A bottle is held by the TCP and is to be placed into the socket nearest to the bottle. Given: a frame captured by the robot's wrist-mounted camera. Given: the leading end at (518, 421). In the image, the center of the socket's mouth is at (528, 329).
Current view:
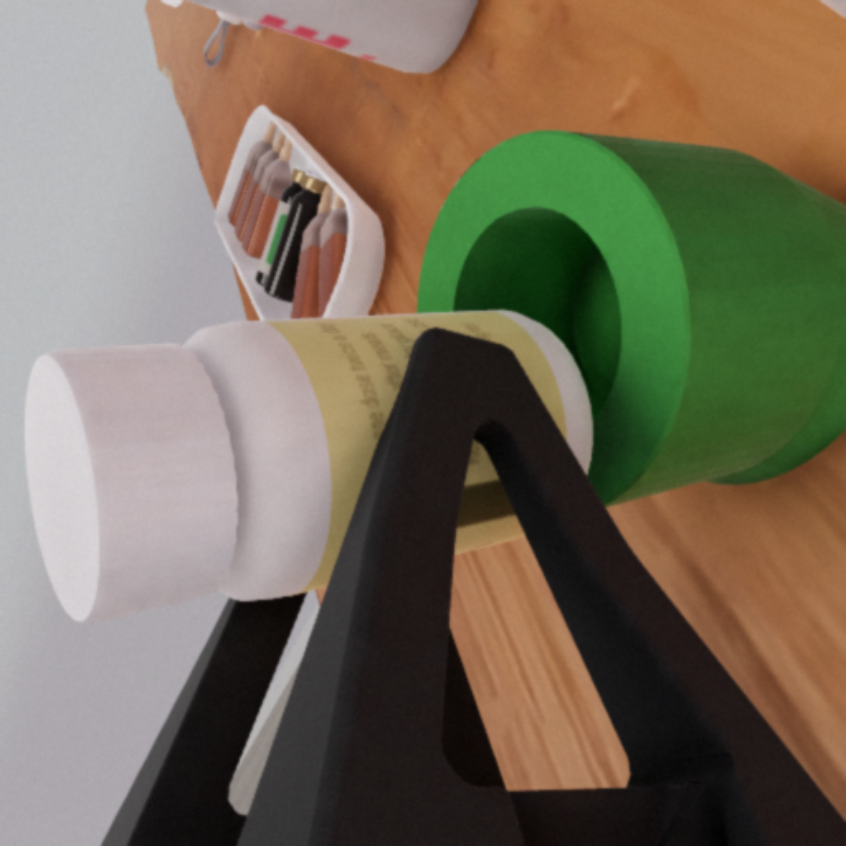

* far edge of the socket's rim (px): (454, 343)
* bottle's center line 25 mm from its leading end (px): (398, 439)
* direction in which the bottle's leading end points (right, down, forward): [0.81, -0.11, 0.58]
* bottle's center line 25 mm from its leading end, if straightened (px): (399, 441)
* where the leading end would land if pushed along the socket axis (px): (525, 420)
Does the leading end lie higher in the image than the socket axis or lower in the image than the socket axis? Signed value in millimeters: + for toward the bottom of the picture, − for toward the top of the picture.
15.1
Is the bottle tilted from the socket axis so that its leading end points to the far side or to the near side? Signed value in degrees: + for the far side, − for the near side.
-1
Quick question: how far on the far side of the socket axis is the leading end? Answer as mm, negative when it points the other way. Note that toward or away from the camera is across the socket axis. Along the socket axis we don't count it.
3.4
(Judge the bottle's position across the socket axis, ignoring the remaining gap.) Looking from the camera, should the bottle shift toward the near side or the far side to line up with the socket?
Near side
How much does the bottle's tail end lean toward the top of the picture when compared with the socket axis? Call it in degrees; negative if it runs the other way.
1
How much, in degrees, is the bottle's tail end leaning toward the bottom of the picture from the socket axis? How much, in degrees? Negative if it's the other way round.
-1
